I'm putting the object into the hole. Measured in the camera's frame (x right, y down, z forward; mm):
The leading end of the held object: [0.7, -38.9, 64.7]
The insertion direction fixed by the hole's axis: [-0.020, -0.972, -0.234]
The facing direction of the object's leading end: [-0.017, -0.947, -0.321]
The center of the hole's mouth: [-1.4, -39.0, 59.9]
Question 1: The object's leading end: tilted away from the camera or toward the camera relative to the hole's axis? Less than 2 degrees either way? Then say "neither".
toward

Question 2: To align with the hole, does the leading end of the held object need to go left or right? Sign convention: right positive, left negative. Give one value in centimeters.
-0.2

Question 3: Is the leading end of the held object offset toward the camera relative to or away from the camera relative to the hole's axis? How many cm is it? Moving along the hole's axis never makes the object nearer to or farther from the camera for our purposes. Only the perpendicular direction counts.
0.5 cm away
